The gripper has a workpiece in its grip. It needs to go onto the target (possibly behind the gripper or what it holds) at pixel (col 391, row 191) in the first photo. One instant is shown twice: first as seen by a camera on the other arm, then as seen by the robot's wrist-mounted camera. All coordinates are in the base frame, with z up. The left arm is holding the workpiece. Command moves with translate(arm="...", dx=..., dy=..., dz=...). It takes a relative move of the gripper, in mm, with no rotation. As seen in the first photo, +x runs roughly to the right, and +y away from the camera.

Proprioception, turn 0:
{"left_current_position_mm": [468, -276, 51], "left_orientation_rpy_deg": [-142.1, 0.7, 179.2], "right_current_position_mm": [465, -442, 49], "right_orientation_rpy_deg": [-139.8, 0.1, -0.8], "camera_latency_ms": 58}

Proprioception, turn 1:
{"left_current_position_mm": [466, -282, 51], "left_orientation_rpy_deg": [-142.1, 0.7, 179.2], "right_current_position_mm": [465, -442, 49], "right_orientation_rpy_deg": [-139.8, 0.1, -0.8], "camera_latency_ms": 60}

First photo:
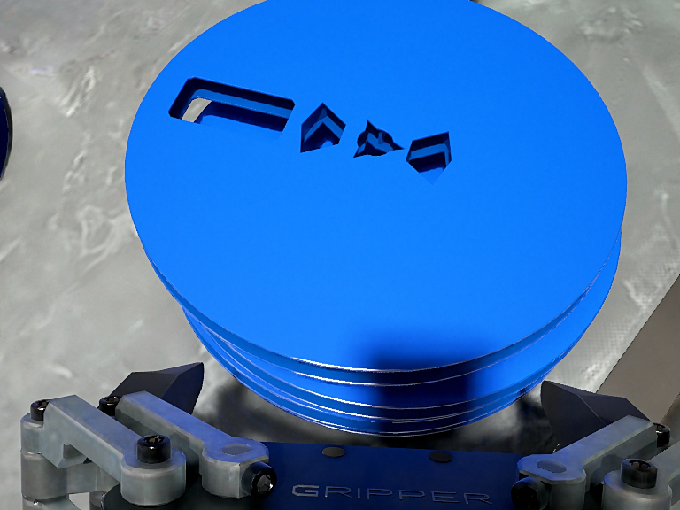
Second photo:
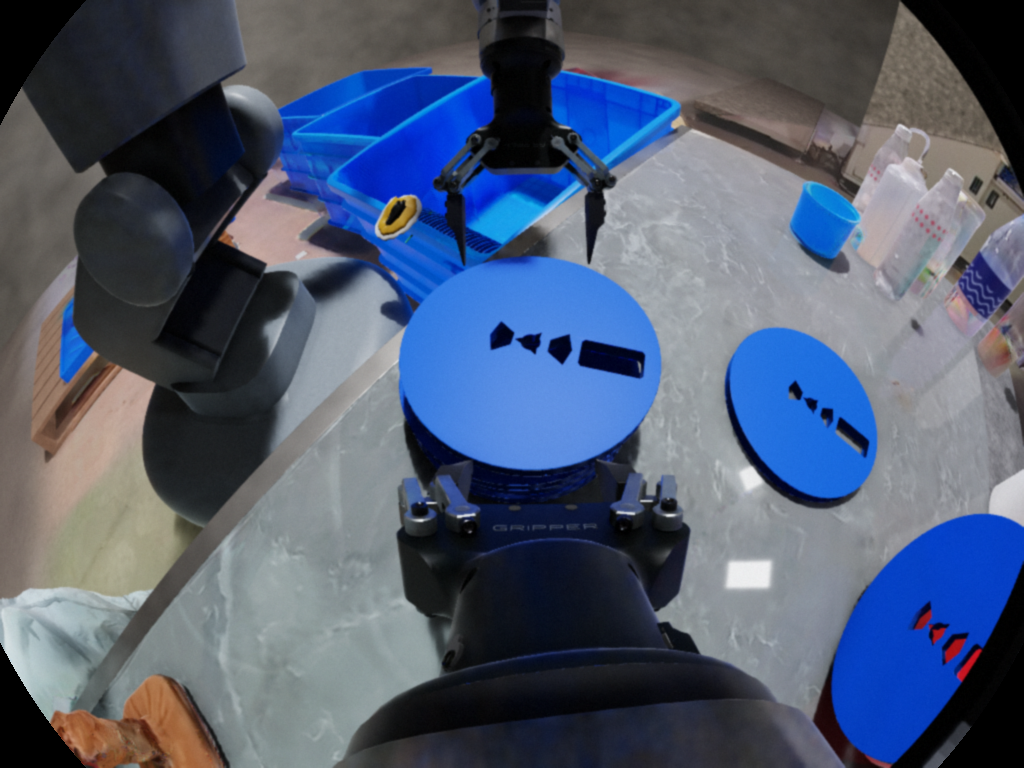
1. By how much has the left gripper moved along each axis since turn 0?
[-2, -6, 0]
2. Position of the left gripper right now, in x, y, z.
[466, -282, 51]
